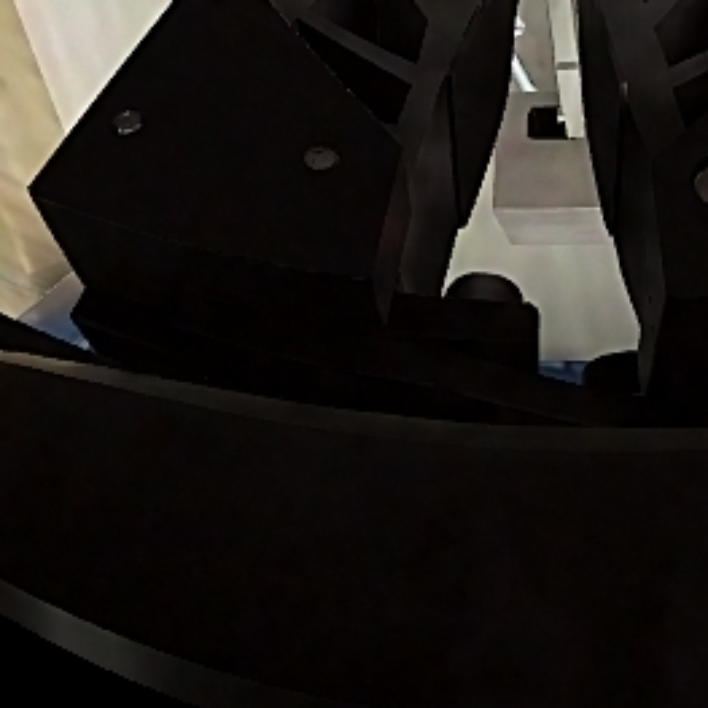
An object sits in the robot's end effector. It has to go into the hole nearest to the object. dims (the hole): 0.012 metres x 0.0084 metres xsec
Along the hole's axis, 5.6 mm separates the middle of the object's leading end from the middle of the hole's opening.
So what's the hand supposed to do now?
Tilt the object's rear end 6 deg towards the camera, pivoting on its leading end. Roll it 2 deg clockwise, as seen from its rear end. Shift the object 4.6 mm left and 6.0 mm away from the camera. Then guide it straight in.
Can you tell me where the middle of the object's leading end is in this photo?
(575, 132)
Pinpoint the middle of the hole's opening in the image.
(554, 122)
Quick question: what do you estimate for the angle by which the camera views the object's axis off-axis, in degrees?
28 deg
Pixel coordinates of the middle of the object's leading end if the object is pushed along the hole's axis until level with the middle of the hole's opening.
(577, 140)
